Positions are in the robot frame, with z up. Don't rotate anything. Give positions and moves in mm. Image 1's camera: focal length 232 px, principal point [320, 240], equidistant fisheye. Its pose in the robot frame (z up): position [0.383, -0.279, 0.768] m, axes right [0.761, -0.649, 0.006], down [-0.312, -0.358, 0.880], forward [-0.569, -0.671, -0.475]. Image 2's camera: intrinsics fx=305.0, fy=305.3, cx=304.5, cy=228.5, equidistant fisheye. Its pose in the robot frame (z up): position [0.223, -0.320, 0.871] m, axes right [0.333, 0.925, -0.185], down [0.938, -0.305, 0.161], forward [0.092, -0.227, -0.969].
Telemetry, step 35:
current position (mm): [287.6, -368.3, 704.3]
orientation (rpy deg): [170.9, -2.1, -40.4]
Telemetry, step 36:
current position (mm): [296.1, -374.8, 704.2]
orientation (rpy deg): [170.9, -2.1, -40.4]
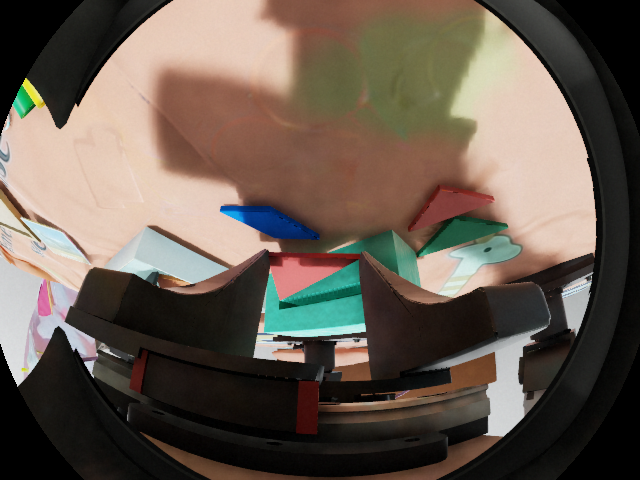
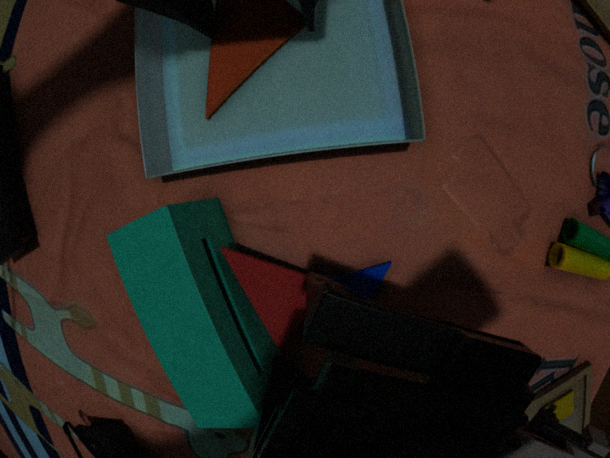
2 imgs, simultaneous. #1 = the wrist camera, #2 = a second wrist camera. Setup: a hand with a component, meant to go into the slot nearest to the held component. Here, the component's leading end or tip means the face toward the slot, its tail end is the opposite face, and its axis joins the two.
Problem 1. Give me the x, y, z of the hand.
[296.1, -374.8, 704.2]
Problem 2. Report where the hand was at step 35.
[287.6, -368.3, 704.3]
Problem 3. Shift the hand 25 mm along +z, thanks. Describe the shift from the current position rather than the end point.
[0.0, 0.0, 25.0]
